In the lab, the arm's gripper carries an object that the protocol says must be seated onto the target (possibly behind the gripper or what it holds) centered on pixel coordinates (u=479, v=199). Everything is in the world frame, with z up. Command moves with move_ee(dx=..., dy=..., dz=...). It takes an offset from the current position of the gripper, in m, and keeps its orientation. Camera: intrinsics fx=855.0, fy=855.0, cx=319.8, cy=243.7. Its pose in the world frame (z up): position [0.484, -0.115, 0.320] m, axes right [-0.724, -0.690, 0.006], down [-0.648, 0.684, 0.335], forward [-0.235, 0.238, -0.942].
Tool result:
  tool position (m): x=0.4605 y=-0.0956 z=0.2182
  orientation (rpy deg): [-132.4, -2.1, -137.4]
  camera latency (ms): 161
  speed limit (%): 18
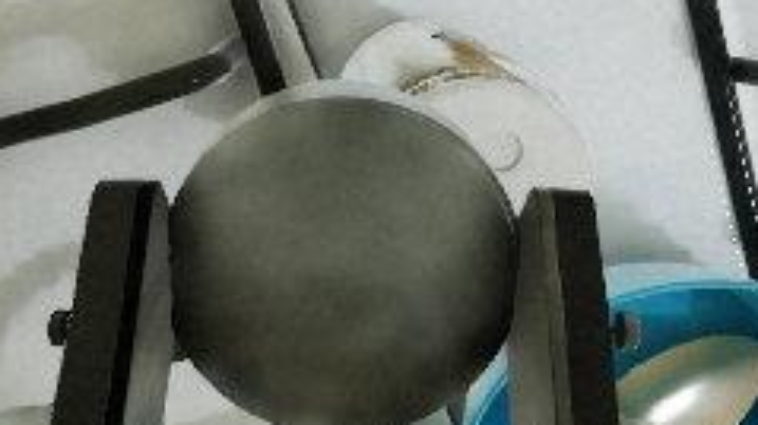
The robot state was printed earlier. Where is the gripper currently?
x=0.4605 y=-0.0956 z=0.2182
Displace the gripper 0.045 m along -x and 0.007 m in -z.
move_ee(dx=-0.0450, dy=0.0000, dz=-0.0070)
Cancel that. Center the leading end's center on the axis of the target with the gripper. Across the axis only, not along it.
move_ee(dx=-0.0181, dy=-0.0155, dz=0.0000)
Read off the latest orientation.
[-132.4, -2.1, -137.4]
